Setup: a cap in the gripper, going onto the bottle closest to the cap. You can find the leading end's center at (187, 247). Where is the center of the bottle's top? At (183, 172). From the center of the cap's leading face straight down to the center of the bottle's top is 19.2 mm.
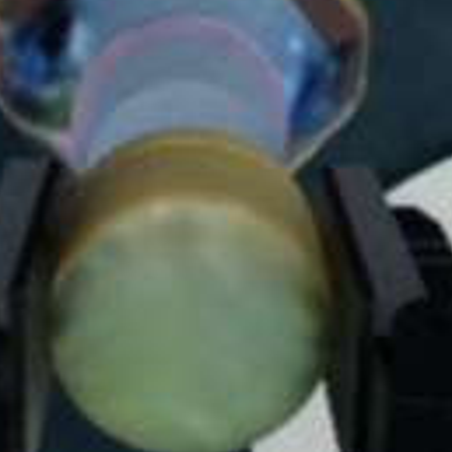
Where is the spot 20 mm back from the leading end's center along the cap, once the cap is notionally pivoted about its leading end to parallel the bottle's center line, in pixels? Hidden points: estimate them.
(191, 330)
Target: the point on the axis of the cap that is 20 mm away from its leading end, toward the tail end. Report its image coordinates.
(189, 327)
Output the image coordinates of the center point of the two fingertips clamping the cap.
(189, 256)
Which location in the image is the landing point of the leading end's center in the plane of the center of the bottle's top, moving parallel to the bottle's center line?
(184, 186)
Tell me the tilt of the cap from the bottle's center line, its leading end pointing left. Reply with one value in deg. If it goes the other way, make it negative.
-1
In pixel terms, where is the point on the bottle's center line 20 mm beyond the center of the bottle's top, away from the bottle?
(186, 235)
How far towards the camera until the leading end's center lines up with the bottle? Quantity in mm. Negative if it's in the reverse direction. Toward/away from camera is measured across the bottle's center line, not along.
2
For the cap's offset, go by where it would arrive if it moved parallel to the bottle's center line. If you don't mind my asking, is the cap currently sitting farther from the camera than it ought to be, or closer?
farther
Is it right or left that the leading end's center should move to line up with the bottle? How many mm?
0 mm
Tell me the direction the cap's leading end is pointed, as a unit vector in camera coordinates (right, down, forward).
[0.00, -0.19, 0.98]
